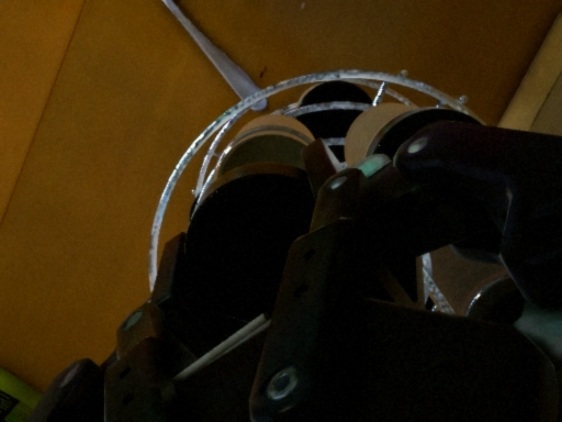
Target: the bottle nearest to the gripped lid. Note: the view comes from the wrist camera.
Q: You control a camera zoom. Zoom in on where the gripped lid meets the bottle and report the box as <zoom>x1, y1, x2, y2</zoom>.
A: <zoom>80, 40, 410, 370</zoom>
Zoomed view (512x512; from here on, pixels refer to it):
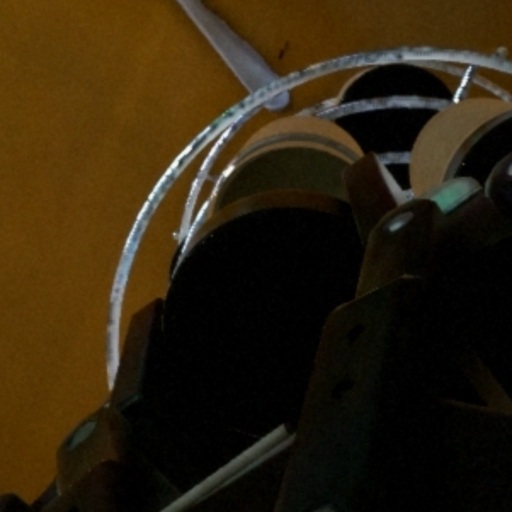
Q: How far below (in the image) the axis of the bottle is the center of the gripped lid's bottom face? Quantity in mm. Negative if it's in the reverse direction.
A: 7.8
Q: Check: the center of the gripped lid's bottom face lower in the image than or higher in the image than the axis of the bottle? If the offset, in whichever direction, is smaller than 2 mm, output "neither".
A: Lower
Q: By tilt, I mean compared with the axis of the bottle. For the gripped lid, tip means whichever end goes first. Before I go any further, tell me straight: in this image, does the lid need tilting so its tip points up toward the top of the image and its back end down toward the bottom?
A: No
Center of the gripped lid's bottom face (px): (291, 304)
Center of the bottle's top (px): (297, 228)
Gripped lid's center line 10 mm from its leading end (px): (290, 326)
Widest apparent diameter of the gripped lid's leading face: 241 px
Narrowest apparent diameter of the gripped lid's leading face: 221 px
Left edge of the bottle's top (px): (215, 228)
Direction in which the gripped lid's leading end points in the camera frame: [0.00, -0.34, 0.94]
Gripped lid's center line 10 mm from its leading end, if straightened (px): (290, 319)
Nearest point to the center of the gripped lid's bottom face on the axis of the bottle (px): (293, 264)
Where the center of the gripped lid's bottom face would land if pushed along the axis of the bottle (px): (295, 262)
